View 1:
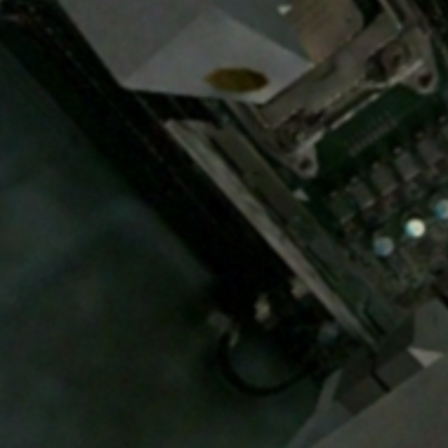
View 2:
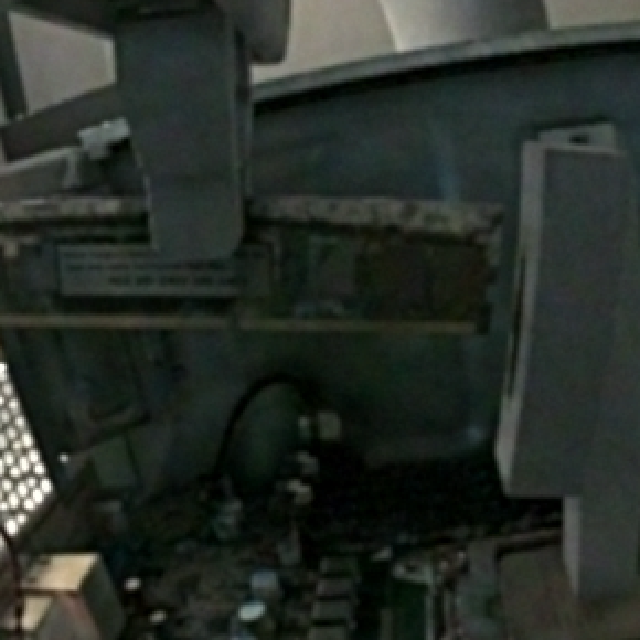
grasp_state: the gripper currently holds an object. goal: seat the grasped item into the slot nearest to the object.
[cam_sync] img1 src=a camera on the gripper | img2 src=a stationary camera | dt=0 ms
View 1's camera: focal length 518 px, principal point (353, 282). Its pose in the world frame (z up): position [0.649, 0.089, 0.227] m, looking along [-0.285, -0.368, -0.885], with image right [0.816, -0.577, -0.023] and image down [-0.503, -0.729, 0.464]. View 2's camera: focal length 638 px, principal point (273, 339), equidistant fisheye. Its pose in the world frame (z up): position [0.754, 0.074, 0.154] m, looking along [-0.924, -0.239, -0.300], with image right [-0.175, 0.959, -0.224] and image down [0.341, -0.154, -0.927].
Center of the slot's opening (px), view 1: (242, 81)
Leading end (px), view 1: (202, 124)
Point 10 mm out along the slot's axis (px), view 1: (268, 119)
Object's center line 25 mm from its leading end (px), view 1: (281, 213)
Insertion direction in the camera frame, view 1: [-0.56, -0.81, -0.19]
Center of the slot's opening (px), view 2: (516, 331)
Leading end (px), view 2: (495, 271)
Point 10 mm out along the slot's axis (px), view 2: (473, 329)
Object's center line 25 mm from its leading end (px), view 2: (391, 268)
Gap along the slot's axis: 4 mm
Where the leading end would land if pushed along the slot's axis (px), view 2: (513, 272)
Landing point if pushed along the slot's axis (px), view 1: (190, 106)

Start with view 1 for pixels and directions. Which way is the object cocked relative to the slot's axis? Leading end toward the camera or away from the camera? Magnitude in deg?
4° away

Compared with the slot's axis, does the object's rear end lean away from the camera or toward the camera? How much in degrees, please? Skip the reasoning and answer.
4° toward

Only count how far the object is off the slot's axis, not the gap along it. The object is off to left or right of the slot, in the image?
Left

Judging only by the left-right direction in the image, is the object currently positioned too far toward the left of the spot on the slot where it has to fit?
Yes

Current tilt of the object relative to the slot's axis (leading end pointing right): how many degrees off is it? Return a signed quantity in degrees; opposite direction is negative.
-6

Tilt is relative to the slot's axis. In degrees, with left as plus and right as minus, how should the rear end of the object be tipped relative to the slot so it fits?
+6°

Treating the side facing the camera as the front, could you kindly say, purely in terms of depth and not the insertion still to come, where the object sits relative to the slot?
In front of it

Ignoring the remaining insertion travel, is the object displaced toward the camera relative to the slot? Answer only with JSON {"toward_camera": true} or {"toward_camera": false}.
{"toward_camera": true}
